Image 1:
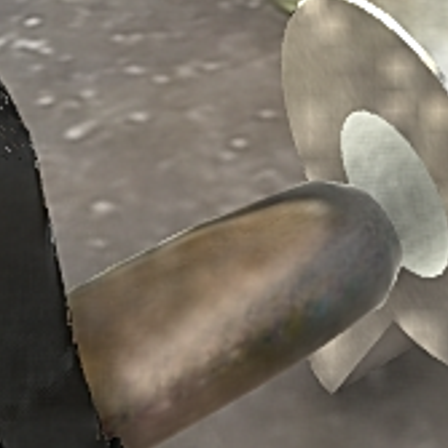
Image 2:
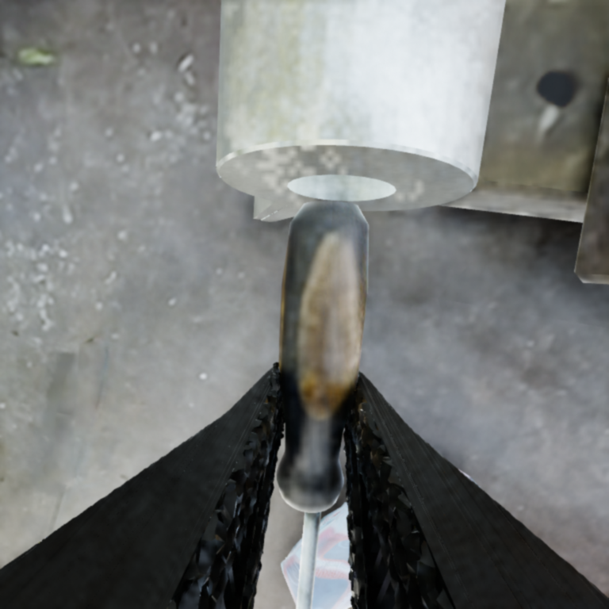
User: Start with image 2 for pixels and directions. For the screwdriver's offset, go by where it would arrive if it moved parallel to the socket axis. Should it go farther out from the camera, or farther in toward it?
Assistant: Farther in toward the camera, 6.3 mm.
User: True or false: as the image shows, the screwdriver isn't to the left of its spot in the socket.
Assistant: False
